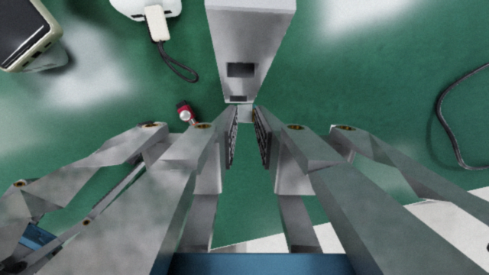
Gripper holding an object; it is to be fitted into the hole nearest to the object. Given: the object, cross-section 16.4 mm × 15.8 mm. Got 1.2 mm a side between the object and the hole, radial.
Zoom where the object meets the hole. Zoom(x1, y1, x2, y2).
zoom(210, 60, 310, 160)
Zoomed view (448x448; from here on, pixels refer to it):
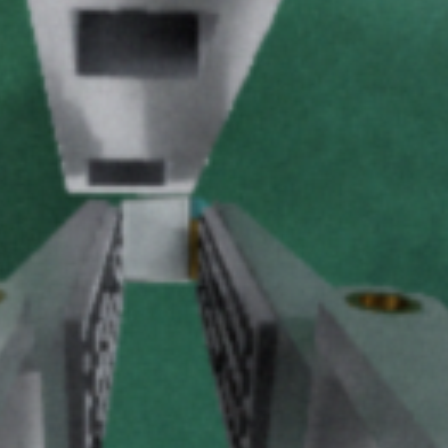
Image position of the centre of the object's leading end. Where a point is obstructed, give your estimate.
(166, 200)
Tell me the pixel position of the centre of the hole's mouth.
(128, 173)
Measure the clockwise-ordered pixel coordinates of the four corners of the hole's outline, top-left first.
(84, 159), (174, 160), (166, 186), (87, 185)
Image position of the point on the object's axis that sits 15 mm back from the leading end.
(168, 270)
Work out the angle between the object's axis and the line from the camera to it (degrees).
85°
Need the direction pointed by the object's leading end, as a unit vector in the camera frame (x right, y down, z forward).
[-0.03, -0.99, -0.13]
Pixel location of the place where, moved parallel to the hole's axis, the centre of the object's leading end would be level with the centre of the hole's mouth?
(165, 166)
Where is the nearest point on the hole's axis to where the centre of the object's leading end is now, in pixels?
(128, 206)
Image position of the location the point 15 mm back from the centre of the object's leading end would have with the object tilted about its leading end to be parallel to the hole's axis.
(167, 269)
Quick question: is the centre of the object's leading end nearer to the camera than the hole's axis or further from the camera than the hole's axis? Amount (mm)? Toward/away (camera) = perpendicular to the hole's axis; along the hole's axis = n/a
Hard to tell from this view: probably between 13.0 mm nearer and 2.0 mm nearer. I'd look again from closer, or from another side.
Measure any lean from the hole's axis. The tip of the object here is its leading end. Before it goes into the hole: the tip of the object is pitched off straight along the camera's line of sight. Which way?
Toward the lens
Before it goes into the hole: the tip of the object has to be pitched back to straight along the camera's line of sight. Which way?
Away from the lens
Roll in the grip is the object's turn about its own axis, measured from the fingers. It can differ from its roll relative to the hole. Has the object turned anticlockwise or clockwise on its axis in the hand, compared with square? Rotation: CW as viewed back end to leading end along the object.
anticlockwise
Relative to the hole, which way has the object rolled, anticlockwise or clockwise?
anticlockwise
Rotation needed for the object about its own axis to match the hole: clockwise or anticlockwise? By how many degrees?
clockwise, 20°
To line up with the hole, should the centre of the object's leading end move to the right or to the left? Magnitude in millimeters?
left, 8.3 mm
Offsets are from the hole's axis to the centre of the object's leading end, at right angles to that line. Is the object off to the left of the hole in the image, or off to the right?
It's off to the right.
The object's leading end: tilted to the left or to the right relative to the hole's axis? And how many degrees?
left, 1°
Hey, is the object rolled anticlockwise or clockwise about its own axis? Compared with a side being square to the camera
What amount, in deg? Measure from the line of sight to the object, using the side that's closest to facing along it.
anticlockwise, 14°
